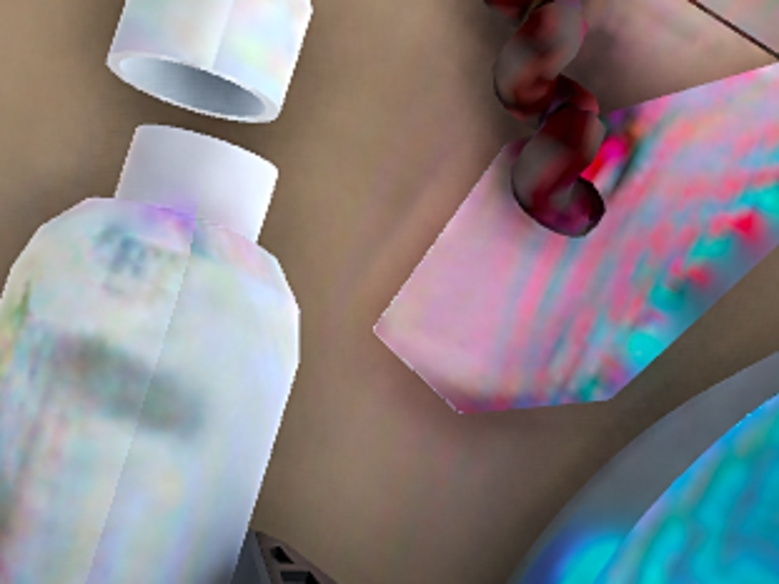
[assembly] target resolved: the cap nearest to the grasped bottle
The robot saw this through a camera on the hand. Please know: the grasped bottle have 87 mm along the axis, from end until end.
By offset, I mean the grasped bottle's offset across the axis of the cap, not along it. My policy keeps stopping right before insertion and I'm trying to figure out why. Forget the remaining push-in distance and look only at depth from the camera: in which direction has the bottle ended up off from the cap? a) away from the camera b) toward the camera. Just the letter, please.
b
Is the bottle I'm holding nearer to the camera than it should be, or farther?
It's nearer than it should be.
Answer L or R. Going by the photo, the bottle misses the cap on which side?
R
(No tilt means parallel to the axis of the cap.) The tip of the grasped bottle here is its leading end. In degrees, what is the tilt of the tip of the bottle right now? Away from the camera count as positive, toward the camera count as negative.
-2°
